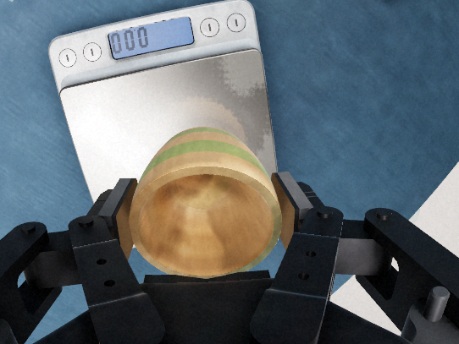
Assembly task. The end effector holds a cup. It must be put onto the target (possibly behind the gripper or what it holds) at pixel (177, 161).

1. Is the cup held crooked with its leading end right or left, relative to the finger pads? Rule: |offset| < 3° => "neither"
neither
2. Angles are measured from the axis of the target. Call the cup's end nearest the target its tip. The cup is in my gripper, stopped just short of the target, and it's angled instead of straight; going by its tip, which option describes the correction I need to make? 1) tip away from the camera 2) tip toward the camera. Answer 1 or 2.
1
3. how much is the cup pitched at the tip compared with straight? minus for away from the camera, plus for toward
+5°
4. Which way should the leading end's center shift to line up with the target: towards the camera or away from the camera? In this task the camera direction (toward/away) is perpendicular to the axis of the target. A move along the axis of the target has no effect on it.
Towards
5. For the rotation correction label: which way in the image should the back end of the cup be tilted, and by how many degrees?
Right, 4°
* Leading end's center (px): (204, 170)
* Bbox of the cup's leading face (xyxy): [155, 125, 252, 208]
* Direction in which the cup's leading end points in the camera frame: [-0.04, -0.37, 0.93]
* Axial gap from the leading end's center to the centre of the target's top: 6 mm
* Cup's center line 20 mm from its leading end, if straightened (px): (207, 189)
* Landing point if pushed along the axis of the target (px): (203, 164)
